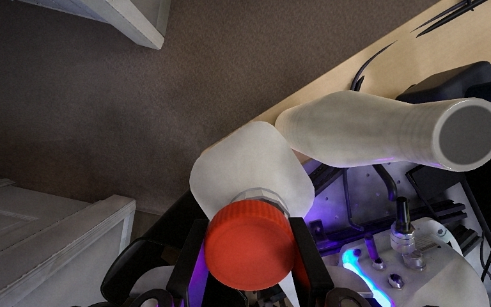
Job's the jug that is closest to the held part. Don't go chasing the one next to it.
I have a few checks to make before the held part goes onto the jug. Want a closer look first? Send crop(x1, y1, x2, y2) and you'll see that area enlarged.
crop(170, 130, 340, 300)
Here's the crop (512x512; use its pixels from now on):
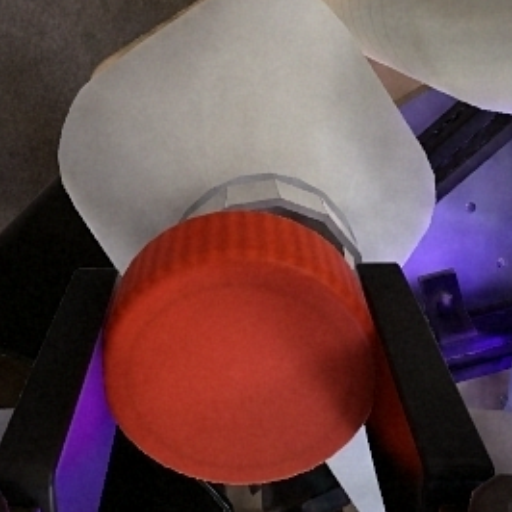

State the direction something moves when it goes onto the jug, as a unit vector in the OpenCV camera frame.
[-0.01, -0.14, 0.99]

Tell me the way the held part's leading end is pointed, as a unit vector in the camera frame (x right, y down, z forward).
[0.01, -0.27, 0.96]

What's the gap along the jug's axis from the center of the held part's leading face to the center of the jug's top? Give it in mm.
5.8 mm

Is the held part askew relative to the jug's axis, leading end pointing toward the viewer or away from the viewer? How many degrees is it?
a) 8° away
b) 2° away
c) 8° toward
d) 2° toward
c

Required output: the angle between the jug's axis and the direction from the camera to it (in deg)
30°

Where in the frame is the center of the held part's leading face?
[239, 316]

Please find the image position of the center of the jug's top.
[268, 294]

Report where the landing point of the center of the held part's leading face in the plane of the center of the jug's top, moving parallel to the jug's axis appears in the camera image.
[238, 297]

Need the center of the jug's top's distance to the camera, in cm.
10.5 cm

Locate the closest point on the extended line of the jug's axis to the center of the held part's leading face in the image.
[271, 313]

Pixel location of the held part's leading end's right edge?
[363, 307]

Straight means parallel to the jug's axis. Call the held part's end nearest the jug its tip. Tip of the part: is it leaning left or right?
Right.

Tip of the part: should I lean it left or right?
Left.
